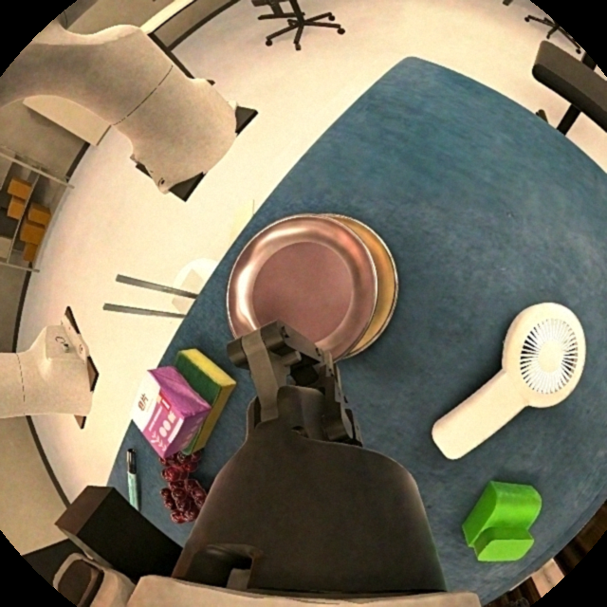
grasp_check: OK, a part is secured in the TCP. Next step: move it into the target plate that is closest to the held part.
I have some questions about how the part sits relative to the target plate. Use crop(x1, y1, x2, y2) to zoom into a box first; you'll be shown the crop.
crop(200, 210, 480, 490)
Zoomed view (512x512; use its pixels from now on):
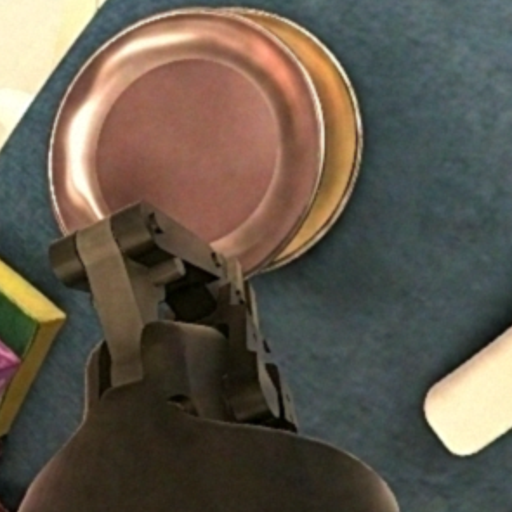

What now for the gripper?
Tilt the part's tail end 3° right and 3° down in the image, pivoting on its leading end. Move the part 16.2 mm right and 7.8 mm up in the image. Then slide it straight in.
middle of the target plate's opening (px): (217, 136)
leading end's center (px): (180, 150)
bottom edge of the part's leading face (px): (178, 267)
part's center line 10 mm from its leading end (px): (172, 146)
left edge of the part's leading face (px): (82, 157)
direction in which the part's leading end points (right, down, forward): [0.35, 0.16, 0.92]
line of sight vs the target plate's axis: 18°
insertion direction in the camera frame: [0.29, 0.12, 0.95]
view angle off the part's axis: 25°

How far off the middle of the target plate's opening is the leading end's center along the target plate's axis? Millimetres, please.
Hard to tell from this far: roughly 0 to 16 mm. A closer look would settle it.
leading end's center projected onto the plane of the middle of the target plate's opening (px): (186, 153)
